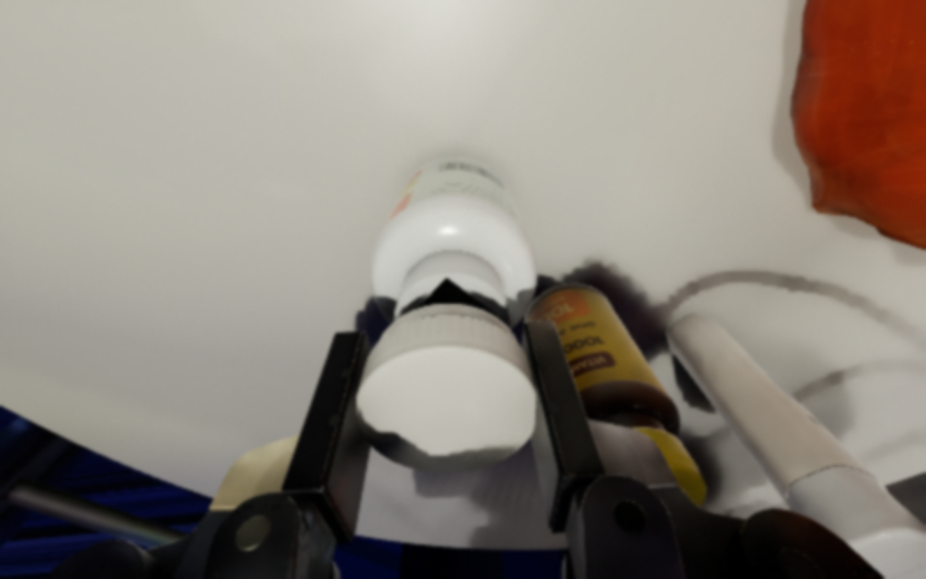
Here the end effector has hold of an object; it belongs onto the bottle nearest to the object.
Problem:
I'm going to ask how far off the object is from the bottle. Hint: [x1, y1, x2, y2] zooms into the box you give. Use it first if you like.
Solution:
[380, 270, 590, 480]
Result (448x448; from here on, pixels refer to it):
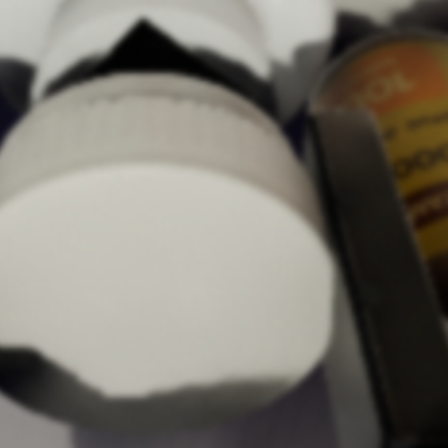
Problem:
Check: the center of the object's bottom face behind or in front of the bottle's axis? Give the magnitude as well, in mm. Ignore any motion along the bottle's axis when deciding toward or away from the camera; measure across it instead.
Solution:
Behind, 3.2 mm
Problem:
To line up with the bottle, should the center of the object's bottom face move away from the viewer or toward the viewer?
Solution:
Toward
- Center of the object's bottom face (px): (146, 201)
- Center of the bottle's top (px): (153, 116)
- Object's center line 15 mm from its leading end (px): (145, 304)
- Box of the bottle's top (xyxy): [32, 9, 277, 209]
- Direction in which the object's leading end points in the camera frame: [-0.02, -0.52, 0.85]
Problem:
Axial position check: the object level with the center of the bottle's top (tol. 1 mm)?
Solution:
No
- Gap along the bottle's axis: 12.6 mm
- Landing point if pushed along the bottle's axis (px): (149, 136)
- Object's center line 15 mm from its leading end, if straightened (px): (141, 303)
